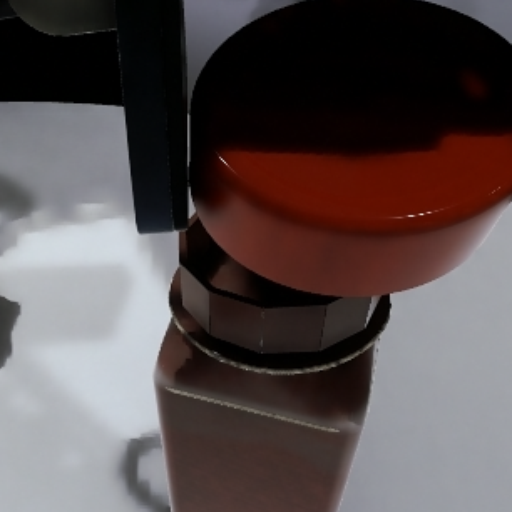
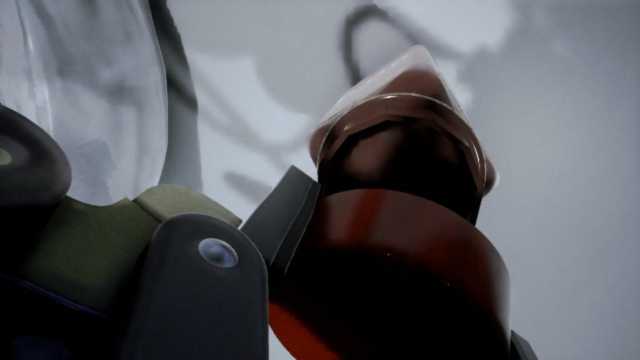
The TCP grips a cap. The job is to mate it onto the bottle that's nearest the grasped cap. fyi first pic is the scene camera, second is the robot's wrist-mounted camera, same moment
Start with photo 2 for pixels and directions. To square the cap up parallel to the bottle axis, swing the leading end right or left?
Left
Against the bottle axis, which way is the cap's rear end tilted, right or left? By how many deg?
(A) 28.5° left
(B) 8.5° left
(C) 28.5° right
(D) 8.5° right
B
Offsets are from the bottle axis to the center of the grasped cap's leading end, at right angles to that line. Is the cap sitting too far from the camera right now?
Yes
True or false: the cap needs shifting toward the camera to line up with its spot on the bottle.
True
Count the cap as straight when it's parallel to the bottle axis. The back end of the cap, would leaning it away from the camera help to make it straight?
No
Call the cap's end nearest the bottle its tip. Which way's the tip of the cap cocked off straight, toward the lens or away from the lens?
Toward
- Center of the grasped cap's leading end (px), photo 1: (336, 172)
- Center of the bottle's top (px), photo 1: (279, 237)
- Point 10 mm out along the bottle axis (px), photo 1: (283, 191)
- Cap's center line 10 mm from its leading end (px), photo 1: (351, 119)
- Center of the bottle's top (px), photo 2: (396, 195)
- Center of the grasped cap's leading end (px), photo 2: (390, 279)
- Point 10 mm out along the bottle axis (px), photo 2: (394, 214)
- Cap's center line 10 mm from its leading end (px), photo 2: (378, 319)
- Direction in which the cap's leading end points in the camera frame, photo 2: [0.34, -0.54, 0.77]
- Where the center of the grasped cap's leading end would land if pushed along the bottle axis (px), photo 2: (393, 236)
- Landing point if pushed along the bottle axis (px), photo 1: (322, 264)
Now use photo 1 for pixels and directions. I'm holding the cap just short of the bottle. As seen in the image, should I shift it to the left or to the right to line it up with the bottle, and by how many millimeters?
To the left, 8 mm
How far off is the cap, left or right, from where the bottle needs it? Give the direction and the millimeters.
8 mm right
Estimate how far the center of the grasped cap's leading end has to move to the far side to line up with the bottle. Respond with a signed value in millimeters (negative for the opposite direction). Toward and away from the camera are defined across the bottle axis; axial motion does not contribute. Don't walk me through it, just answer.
7
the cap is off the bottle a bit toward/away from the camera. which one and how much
toward, 7 mm
